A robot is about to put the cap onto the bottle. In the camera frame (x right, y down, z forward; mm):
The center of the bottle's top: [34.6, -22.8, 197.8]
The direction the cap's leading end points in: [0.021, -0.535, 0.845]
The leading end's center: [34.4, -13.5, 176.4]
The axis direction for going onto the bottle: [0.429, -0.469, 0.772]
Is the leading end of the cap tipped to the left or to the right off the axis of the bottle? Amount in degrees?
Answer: 24 deg left
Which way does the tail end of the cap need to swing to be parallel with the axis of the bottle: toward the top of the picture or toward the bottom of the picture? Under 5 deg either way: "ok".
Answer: ok
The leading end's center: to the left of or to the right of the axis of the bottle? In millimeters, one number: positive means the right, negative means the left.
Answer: 9.7
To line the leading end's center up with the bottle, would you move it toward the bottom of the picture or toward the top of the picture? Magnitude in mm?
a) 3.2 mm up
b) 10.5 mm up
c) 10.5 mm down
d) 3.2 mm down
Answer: d
